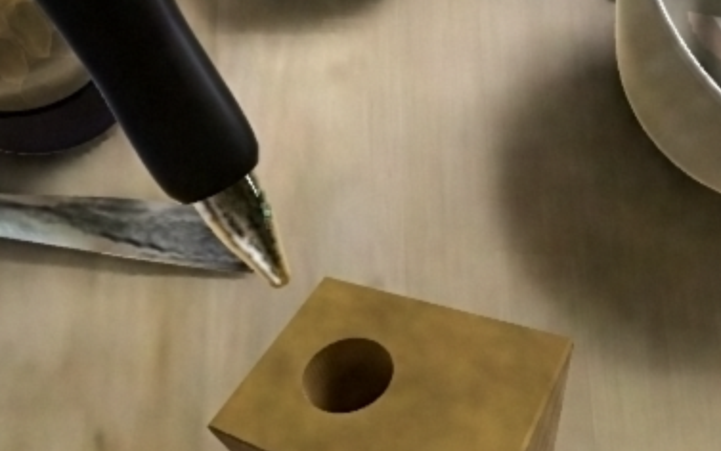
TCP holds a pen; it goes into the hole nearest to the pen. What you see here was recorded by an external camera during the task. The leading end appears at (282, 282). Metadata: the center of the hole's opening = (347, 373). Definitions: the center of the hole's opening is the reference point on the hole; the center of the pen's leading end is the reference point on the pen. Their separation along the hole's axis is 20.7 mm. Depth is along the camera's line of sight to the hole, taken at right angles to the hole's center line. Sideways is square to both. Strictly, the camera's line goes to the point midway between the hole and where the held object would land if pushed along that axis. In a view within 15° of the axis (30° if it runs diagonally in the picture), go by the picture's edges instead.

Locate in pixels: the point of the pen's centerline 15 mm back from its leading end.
(214, 171)

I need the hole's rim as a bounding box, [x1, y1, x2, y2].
[301, 337, 393, 413]

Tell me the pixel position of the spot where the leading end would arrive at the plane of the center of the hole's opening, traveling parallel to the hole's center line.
(328, 376)

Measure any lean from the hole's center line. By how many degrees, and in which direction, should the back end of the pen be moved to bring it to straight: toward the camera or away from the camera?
14°, toward the camera

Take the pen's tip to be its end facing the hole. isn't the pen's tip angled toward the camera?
yes

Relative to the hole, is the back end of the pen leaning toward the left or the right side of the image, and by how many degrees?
Toward the left side, 6 degrees

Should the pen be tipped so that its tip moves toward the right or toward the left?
Its tip should move toward the left.

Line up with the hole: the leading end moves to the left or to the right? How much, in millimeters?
3 mm right

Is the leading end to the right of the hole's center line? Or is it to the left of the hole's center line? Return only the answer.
left
